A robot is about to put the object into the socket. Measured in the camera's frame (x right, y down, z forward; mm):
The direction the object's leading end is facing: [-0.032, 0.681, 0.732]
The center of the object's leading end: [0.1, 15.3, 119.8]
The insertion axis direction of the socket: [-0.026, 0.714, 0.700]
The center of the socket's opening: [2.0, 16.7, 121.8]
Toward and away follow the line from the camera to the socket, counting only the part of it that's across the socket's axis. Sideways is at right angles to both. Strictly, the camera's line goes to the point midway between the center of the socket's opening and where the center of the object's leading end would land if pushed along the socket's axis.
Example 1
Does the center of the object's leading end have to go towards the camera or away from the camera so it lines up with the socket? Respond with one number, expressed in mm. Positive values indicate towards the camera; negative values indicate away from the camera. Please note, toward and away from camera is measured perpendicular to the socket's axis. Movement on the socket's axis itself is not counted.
-0.5
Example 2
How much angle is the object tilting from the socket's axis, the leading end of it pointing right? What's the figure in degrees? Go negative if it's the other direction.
-1
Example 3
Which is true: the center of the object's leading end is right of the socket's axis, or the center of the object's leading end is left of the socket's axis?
Left
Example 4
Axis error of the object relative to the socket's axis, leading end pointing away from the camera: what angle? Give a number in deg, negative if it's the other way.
3
